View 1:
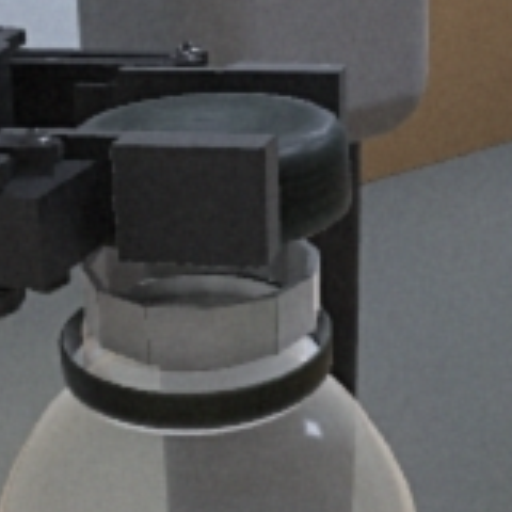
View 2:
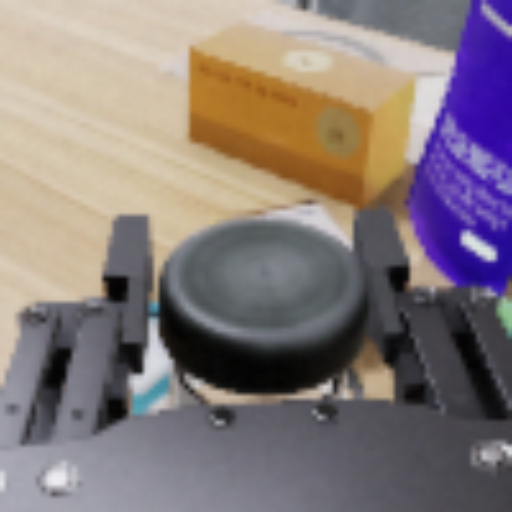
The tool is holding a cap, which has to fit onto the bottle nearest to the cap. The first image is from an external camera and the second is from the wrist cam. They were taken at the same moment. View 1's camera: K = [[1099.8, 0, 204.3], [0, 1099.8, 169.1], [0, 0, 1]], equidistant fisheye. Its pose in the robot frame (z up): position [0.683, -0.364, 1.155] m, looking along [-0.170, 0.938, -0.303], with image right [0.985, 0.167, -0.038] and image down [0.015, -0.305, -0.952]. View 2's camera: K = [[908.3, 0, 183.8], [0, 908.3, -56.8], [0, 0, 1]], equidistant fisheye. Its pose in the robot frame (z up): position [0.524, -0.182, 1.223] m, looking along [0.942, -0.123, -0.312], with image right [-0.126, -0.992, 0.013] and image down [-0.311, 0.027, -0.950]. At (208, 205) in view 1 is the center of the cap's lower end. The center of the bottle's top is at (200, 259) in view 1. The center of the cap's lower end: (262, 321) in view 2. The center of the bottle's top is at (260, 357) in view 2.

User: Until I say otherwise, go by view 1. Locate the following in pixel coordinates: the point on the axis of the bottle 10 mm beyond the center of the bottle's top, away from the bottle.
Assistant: (198, 195)
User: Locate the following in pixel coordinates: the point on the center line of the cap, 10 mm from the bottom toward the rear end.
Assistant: (204, 139)
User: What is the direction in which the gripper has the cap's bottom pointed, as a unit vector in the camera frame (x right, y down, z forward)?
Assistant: [0.06, 0.96, 0.29]
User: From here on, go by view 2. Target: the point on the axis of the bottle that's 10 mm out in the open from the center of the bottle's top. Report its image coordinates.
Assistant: (263, 321)
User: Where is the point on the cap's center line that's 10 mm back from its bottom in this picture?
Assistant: (264, 284)
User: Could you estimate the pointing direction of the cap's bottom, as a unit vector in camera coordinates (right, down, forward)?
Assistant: [-0.01, 0.94, 0.34]
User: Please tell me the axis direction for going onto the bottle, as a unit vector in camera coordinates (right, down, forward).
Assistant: [-0.01, 0.95, 0.31]
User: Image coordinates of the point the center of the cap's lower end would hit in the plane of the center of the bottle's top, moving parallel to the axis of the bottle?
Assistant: (259, 352)
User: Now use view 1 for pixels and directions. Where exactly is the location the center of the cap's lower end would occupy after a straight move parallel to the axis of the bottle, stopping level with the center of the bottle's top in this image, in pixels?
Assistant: (210, 259)
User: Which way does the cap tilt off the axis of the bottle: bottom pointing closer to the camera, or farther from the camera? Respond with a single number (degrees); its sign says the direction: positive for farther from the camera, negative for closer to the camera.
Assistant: -0.8
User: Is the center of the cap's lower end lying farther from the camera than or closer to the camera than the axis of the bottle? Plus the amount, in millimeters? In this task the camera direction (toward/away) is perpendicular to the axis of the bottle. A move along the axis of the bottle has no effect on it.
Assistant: 0.3 mm closer
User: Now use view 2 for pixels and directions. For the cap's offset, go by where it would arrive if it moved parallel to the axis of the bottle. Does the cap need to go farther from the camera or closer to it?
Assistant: Closer to the camera, by 1.5 mm.
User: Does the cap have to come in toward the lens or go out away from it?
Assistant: in
